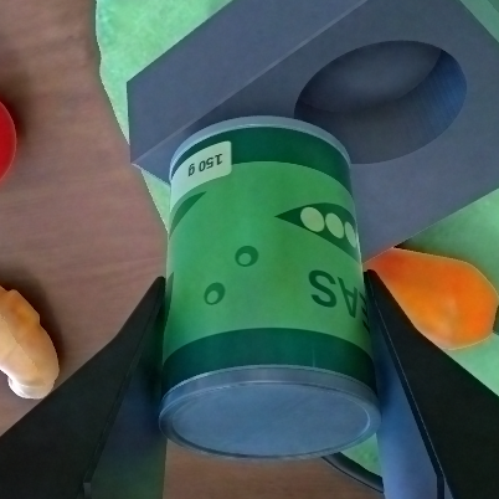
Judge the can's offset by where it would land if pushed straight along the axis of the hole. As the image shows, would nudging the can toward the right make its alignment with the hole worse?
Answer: No

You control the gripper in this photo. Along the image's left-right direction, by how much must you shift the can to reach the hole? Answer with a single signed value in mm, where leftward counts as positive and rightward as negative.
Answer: -33 mm

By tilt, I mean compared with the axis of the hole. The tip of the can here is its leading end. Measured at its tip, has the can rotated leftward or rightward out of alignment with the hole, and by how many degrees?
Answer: Rightward, 8°

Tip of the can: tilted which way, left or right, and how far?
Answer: 8° to the right

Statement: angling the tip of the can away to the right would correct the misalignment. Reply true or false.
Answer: false

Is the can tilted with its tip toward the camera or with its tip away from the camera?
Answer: It's tilted 3° with its tip toward the camera.
